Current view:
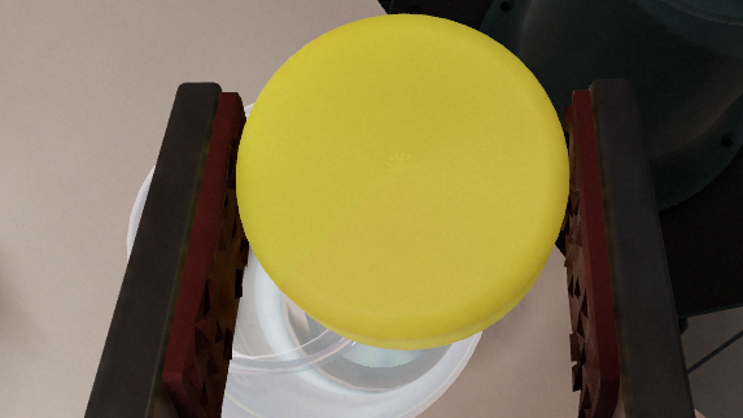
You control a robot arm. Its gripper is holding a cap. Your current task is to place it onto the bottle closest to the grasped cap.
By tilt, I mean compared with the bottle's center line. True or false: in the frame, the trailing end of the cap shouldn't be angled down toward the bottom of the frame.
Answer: False
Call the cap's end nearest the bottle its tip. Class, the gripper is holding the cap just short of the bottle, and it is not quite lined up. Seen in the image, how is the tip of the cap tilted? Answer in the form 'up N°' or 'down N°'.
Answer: down 5°
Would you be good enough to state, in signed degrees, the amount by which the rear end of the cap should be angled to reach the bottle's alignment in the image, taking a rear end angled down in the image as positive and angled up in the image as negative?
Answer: +5°
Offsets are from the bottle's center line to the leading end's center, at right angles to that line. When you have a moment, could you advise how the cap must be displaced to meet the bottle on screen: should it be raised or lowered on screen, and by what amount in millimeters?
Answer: Lowered, 5.1 mm
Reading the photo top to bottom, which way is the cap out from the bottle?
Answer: Toward the top
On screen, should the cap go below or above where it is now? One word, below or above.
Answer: below
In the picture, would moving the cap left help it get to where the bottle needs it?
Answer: Yes
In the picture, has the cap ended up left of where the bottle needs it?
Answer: No
